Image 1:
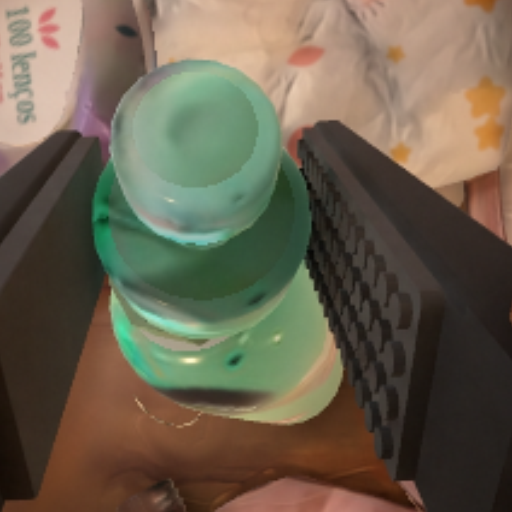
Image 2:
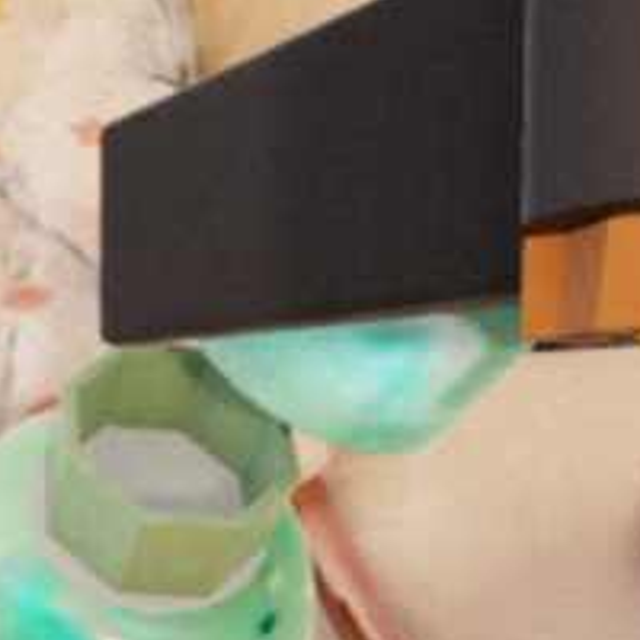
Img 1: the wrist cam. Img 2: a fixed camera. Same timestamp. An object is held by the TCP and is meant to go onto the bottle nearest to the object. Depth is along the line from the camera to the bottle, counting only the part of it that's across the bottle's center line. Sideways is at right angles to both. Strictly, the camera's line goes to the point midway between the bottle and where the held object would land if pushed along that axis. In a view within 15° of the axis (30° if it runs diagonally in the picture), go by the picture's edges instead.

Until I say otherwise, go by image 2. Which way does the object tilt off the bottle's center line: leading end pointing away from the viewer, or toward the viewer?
Toward
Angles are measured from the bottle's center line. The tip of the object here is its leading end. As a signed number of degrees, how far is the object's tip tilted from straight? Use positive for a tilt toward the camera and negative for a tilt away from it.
+9°
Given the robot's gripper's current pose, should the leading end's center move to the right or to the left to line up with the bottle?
Left
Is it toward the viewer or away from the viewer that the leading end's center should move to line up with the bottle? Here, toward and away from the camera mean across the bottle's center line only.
Toward
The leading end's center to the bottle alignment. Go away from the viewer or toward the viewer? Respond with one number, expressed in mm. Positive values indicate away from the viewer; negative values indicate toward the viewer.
-6.4
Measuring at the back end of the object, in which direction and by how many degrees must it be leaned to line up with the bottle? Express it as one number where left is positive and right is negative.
+11°
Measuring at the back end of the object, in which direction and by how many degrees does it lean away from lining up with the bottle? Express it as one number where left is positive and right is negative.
-11°
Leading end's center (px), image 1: [204, 246]
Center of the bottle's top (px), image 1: [171, 268]
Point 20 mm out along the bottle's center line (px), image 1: [134, 237]
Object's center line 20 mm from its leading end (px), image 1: [201, 204]
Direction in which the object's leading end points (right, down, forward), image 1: [-0.01, 0.16, 0.99]
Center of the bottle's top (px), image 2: [180, 429]
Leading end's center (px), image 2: [313, 333]
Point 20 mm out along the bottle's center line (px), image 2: [230, 302]
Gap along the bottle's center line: 14.6 mm
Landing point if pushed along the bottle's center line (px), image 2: [270, 422]
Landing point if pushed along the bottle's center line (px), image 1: [223, 268]
